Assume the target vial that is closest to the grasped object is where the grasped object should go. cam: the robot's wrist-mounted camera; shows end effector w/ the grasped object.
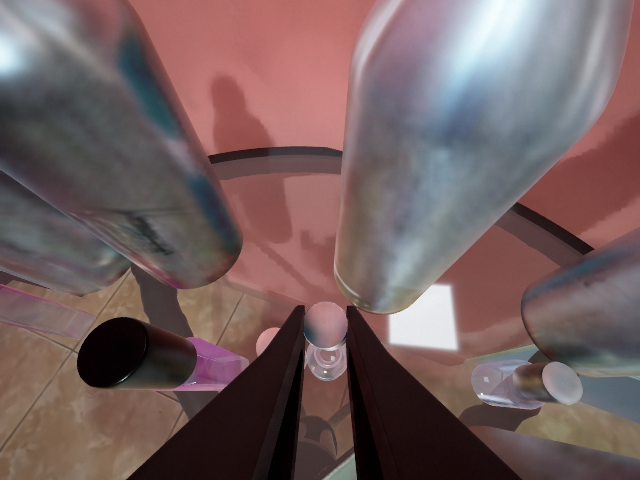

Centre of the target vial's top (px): x=328, y=352
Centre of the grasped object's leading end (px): x=329, y=330
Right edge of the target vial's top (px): x=340, y=352
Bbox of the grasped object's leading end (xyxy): [310, 310, 349, 350]
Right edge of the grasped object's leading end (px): x=349, y=329
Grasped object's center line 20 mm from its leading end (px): x=325, y=324
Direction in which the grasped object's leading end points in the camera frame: [0.11, 0.38, 0.92]
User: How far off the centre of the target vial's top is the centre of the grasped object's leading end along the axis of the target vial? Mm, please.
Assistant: Can't tell exactly from nearly end-on: probably 14 to 30 mm. A look from the side would settle it.
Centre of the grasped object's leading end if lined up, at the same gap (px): x=328, y=346
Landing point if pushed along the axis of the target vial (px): x=328, y=338
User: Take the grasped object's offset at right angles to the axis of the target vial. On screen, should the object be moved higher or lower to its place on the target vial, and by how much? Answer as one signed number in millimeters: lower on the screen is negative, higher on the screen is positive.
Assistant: -6.4 mm
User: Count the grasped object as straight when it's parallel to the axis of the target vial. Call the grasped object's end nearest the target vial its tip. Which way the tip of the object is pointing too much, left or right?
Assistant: It points too much to the right.
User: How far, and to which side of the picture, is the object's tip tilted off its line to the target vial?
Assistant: 6° to the right
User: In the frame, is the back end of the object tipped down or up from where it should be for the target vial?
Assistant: down
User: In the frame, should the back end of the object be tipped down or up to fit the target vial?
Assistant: up
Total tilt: 7 deg
